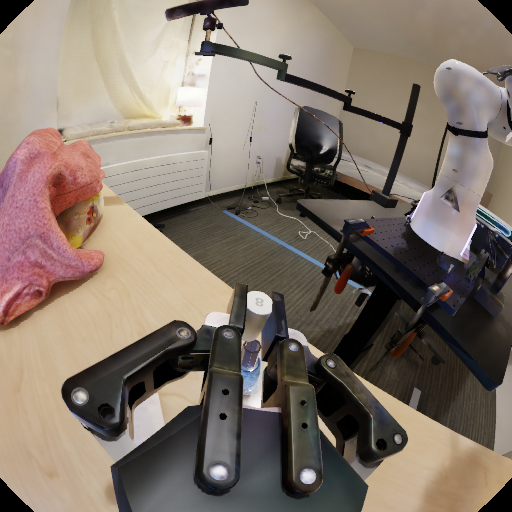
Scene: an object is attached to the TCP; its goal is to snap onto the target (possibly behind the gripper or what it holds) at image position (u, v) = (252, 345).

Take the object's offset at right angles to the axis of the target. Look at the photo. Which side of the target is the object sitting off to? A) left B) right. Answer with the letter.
A

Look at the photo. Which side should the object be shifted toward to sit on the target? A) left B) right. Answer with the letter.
B

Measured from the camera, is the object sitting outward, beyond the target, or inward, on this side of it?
Inward

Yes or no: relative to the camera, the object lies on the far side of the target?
No

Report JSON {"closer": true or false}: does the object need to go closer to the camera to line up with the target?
{"closer": false}

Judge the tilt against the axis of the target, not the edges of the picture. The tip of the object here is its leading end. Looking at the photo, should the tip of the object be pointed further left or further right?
It should be pointed further right.

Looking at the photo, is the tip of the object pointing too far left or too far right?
It's pointing too far left.

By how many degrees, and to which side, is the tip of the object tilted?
8.5° to the left
